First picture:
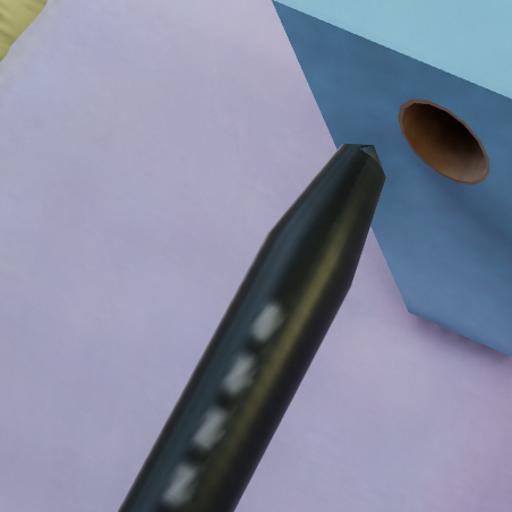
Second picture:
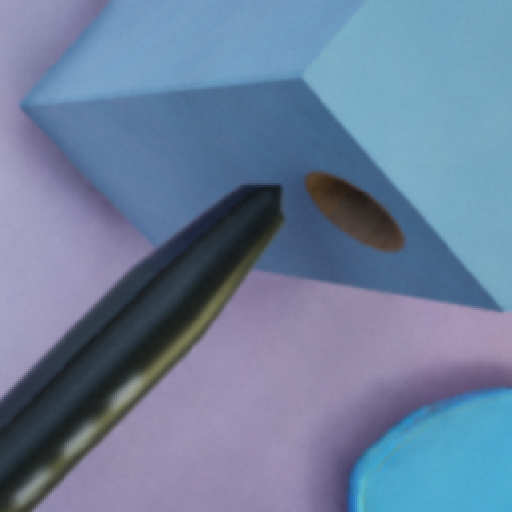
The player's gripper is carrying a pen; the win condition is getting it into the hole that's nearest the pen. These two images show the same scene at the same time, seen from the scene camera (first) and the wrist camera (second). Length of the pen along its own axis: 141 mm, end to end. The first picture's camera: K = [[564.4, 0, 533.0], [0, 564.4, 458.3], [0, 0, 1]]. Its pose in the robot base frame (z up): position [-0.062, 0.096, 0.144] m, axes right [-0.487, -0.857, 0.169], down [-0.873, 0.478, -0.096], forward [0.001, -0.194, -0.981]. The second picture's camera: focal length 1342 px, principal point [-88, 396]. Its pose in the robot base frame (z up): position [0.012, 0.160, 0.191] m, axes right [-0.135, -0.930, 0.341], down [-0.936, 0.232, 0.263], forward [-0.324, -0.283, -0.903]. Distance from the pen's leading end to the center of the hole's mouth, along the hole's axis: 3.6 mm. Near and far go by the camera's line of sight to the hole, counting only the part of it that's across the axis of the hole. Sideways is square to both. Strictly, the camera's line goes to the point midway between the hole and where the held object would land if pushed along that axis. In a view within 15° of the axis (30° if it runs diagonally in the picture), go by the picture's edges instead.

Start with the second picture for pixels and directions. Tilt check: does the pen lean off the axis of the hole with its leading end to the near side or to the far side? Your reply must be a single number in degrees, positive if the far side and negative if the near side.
-2

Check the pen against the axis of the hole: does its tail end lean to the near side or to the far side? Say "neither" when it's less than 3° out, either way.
neither

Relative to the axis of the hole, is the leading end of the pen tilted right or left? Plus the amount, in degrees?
Right, 3°

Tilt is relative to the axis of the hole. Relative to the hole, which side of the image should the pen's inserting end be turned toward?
Left

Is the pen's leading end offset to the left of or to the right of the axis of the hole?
Left

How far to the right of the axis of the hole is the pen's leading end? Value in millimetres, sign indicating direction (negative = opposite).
-7.4

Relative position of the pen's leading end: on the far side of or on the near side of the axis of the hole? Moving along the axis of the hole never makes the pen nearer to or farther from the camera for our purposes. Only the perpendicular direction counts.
Near side
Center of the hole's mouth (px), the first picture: [444, 145]
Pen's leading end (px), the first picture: [373, 144]
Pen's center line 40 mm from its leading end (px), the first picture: [221, 428]
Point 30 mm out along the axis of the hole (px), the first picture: [337, 352]
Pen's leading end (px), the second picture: [281, 184]
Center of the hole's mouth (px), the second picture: [353, 212]
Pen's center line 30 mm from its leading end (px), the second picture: [75, 393]
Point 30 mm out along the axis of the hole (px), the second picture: [163, 427]
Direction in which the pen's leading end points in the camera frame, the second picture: [0.70, -0.71, -0.01]
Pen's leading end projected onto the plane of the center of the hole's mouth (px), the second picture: [304, 158]
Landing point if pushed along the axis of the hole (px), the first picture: [386, 121]
